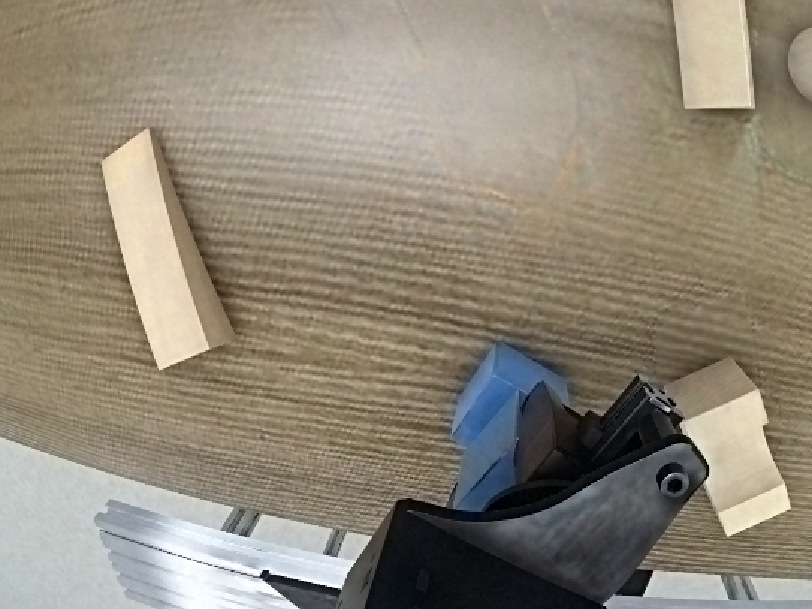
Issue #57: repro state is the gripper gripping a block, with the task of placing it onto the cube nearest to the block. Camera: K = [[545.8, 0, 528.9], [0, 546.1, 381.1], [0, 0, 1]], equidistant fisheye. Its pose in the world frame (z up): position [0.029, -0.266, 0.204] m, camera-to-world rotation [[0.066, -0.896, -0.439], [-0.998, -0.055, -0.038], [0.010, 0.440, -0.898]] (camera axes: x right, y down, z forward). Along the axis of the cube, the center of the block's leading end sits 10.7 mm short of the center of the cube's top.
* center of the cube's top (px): (509, 429)
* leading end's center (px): (526, 447)
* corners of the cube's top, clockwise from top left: (493, 372), (573, 417), (525, 479), (448, 439)
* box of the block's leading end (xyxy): [460, 387, 592, 500]
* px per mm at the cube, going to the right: 3.0
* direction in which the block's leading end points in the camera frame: [0.00, -0.42, 0.91]
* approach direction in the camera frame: [-0.01, -0.44, 0.90]
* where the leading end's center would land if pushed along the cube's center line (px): (525, 429)

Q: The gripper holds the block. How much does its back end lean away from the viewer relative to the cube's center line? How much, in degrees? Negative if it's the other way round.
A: -1.5

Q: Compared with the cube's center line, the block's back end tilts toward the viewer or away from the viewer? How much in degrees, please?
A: 1.5 degrees toward

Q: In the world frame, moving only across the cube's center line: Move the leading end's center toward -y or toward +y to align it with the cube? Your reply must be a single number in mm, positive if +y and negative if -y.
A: 5.3

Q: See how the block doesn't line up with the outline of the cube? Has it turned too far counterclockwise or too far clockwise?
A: clockwise

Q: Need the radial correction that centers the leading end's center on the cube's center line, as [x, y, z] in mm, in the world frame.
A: [-0.1, 5.3, 0.0]

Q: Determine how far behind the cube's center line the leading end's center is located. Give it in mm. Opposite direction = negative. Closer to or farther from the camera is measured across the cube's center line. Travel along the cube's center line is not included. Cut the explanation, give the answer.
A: 0.1

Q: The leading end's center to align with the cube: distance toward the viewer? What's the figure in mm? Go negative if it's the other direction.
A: 0.1

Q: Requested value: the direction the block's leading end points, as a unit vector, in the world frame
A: [-0.03, -0.01, -1.00]

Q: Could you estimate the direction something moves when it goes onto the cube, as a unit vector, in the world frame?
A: [0.00, 0.00, -1.00]
